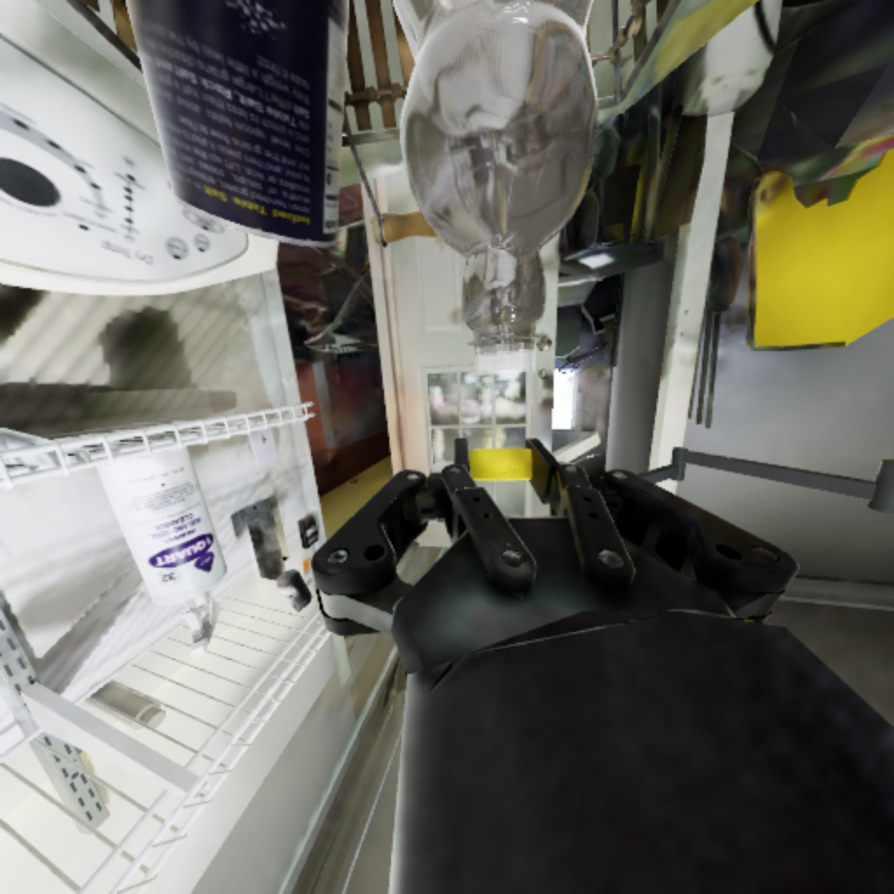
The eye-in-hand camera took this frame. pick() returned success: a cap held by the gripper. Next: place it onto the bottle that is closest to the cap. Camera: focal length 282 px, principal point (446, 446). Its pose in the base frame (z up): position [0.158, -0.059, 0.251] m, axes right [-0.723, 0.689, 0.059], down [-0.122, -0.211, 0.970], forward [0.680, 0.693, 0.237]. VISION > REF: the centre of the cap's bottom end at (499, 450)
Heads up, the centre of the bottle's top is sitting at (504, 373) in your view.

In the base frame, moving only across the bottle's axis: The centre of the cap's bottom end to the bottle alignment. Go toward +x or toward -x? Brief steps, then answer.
Move to the right ≈ 3.2 mm, along [-0.84, 0.55, 0.00]
Move away from the viewer ≈ -7.8 mm, along [0.55, 0.84, 0.00]
x: 3.2 × -0.84 + -7.8 × 0.55 = -7.0 mm
Answer: -x

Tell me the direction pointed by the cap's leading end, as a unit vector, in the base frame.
[0.18, 0.25, -0.95]

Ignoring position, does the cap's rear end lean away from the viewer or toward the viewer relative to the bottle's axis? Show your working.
If it were straight, the cap would be seen about 105° from end-on
It's seen about 87° from end-on
Its rear end leans 105 - 87 = 18° toward the viewer, so its leading end points away from the viewer
Answer: toward

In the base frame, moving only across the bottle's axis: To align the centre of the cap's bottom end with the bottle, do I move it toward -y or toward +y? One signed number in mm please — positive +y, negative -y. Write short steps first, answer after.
Move to the right ≈ 3.2 mm, along [-0.84, 0.55, 0.00]
Move away from the viewer ≈ -7.8 mm, along [0.55, 0.84, 0.00]
y: 3.2 × 0.55 + -7.8 × 0.84 = -4.8 mm
Answer: -4.8

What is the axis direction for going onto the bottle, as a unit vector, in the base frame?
[0.00, 0.00, -1.00]

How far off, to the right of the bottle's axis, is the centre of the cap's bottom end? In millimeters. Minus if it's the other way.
-3.2

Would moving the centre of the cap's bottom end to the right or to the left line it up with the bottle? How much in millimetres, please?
3.2 mm right

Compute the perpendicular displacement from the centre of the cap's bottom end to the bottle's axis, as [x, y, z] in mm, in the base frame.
[-7.0, -4.8, 0.0]

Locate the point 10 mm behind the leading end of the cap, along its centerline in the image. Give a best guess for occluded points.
(499, 468)

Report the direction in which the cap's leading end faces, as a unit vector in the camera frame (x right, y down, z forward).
[-0.02, -1.00, 0.07]

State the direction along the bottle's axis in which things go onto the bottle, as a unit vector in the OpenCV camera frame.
[-0.06, -0.97, -0.24]

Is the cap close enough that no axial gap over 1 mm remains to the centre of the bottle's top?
no

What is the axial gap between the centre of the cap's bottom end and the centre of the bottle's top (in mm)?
41.2

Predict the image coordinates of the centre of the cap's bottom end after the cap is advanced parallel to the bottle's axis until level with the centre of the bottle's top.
(498, 374)

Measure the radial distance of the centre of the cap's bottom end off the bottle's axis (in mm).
8.4
